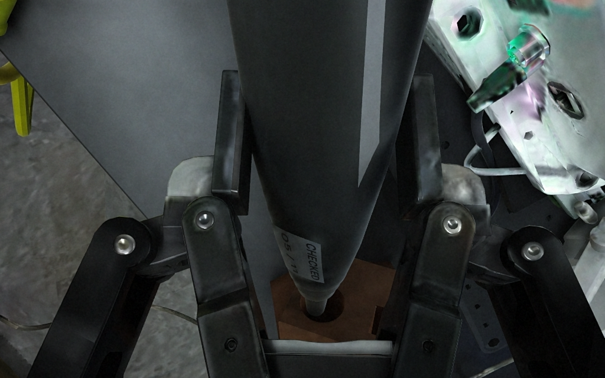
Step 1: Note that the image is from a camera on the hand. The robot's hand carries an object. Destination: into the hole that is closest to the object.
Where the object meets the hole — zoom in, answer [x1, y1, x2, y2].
[230, 218, 390, 378]
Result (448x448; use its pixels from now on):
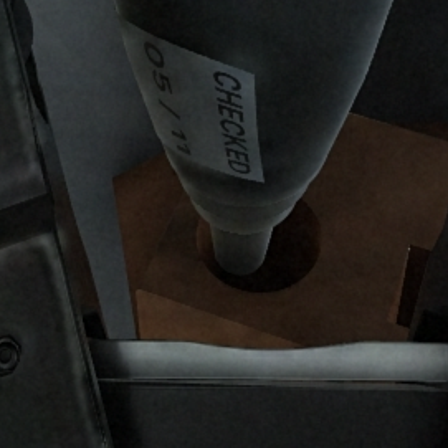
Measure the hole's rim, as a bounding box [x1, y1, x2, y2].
[196, 183, 321, 292]
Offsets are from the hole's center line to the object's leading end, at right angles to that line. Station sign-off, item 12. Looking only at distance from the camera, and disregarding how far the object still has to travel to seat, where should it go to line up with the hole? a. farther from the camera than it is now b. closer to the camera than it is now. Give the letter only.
a
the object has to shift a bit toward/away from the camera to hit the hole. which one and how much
away, 5.3 mm
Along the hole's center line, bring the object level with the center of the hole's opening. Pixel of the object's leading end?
(240, 258)
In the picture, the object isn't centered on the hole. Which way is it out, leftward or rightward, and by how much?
Leftward, 3.7 mm
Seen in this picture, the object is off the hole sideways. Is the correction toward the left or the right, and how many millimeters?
Toward the right, 3.7 mm
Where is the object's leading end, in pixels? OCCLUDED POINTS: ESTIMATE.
(240, 250)
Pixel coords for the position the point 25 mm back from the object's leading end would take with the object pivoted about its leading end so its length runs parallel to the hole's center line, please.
(241, 175)
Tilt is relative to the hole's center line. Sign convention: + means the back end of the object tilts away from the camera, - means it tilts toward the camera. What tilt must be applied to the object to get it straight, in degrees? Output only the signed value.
+9
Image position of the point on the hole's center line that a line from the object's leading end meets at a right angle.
(259, 228)
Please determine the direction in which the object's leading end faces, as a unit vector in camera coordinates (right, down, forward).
[0.01, 0.62, 0.79]
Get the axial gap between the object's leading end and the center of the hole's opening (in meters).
0.0029
